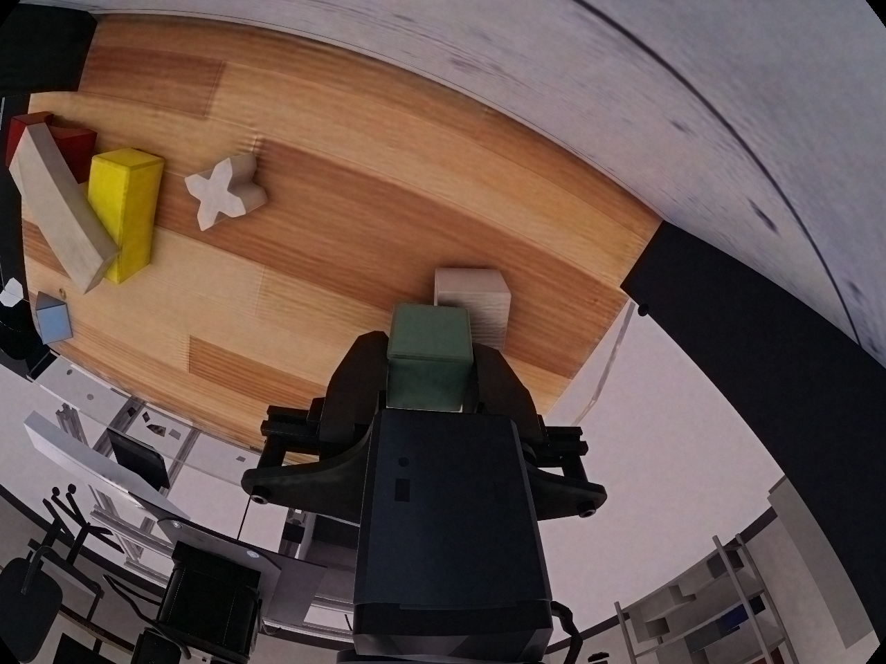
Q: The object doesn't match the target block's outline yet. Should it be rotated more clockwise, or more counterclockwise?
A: It should be rotated more counterclockwise.
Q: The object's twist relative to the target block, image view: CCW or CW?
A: CW
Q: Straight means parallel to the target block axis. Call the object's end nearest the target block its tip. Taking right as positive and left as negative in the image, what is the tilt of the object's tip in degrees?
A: 3.2°
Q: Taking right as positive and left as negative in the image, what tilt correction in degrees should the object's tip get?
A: -3.2°
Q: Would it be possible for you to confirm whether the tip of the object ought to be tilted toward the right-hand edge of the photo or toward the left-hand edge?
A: It ought to be tilted toward the left-hand edge.
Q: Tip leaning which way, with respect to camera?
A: Toward the camera.
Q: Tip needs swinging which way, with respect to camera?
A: Away from the camera.
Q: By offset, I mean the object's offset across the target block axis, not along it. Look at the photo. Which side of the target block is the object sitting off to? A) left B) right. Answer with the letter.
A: A
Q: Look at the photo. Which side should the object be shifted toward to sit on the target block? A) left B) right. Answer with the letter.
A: B
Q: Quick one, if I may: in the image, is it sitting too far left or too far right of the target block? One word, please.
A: left
